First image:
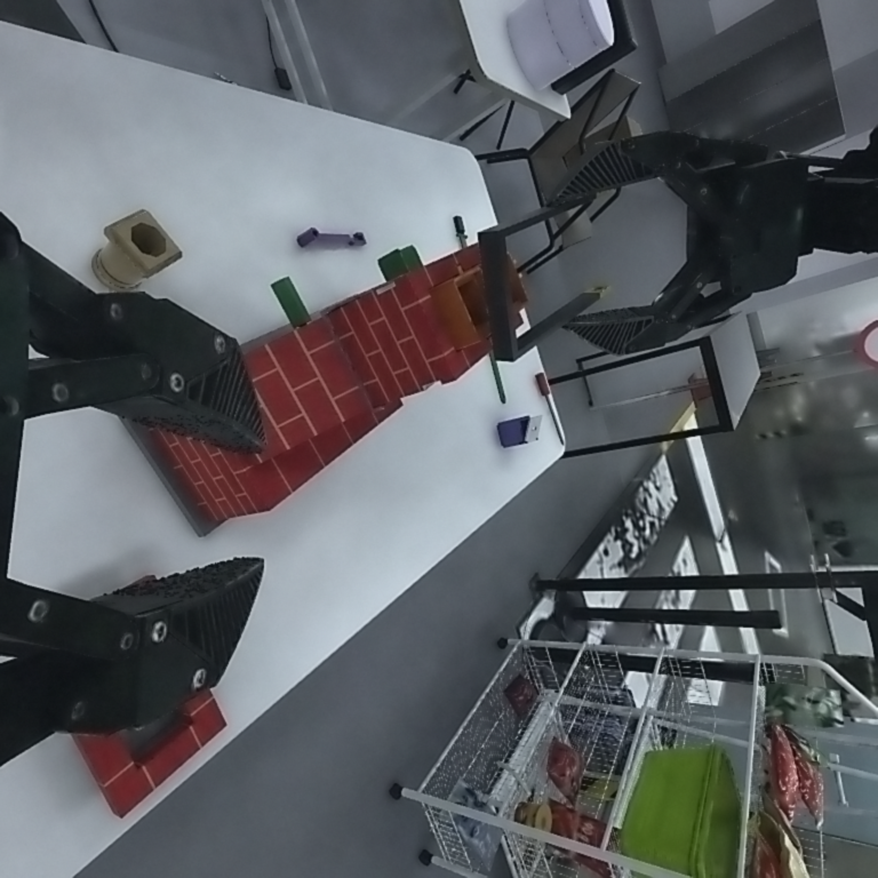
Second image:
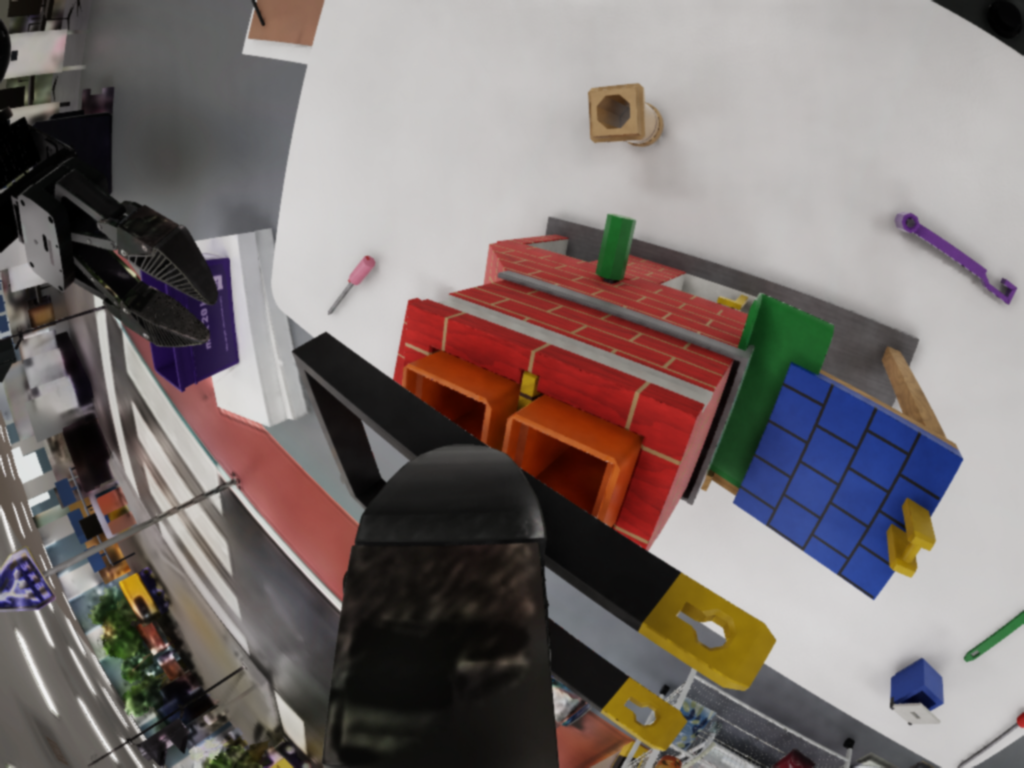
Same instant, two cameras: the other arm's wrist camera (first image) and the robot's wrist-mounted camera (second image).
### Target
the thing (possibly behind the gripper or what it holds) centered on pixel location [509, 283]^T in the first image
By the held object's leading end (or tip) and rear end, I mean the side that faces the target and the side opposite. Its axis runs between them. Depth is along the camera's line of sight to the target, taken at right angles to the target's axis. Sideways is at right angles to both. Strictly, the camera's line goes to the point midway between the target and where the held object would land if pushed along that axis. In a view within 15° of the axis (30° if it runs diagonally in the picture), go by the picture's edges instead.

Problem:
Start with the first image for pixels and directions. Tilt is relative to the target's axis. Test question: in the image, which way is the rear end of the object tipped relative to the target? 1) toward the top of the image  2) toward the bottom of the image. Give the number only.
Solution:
2

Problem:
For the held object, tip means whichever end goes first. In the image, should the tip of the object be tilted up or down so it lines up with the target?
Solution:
down
